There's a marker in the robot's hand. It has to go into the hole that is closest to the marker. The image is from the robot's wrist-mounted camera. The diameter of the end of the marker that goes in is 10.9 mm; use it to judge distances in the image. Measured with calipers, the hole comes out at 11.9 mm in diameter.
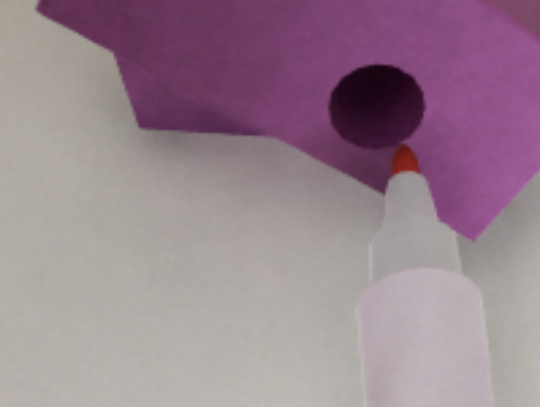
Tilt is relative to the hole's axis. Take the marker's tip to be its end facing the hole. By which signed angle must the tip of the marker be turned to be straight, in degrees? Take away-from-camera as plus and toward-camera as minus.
+11°
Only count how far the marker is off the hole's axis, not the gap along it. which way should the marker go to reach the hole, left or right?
left
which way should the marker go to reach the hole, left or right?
left
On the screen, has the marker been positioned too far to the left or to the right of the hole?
It has been positioned too far to the right.
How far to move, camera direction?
4.1 mm toward the camera.
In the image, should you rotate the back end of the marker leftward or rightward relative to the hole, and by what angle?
Rightward, 2°
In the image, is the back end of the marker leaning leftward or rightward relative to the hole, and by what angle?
Leftward, 2°
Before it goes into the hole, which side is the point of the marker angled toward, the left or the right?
It's angled toward the right.
